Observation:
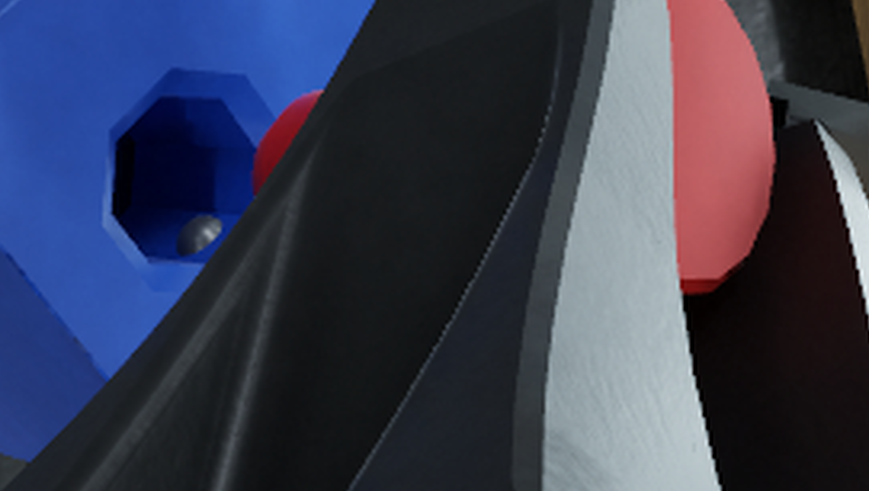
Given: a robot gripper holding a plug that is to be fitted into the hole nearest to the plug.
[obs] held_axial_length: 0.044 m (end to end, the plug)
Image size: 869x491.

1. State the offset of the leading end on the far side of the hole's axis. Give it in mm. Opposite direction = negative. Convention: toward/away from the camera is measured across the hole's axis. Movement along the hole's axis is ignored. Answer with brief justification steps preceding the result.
Leading end at [300, 182], hole at [200, 181]
Gap along the axis ≈ 19.1 mm
Pushed straight in, it lands at [181, 176]
Its miss has a component of 19.1 px nearer to the camera
Scale that way ≈ 8.38 px/mm
Offset = 19.1 / 8.38 = 2.3 mm
Final answer: -2.3
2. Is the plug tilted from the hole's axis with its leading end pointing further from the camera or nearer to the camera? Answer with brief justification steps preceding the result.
Leading end at [300, 182]
30 mm back along its center line: [550, 143]
If it were straight, that would be at [529, 195]
The difference has a component of 21.4 px further from the camera
At about 8.62 px/mm, that's 21.4 / 8.62 = 2.5 mm
Its tail end leans asin(2.5 / 30) = 5° that way, so its leading end points nearer to the camera
Final answer: nearer
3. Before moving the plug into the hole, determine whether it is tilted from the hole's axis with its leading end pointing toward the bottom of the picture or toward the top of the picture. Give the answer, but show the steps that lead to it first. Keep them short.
Leading end at [300, 182]
30 mm back along its center line: [550, 143]
If it were straight, that would be at [529, 195]
The difference has a component of 52.8 px toward the top of the picture
At about 12.33 px/mm, that's 52.8 / 12.33 = 4.3 mm
Its tail end leans asin(4.3 / 30) = 8° that way, so its leading end points toward the bottom of the picture
Final answer: down
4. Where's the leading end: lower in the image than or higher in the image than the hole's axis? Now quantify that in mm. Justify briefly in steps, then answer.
Leading end at [300, 182], hole at [200, 181]
Gap along the axis ≈ 19.1 mm
Pushed straight in, it lands at [181, 176]
Its miss has a component of 3.7 px toward the top of the picture
Scale that way ≈ 10.09 px/mm
Offset = 3.7 / 10.09 = 0.4 mm
Final answer: higher, 0.4 mm
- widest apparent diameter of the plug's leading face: 147 px
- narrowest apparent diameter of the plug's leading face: 107 px
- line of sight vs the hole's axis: 35°
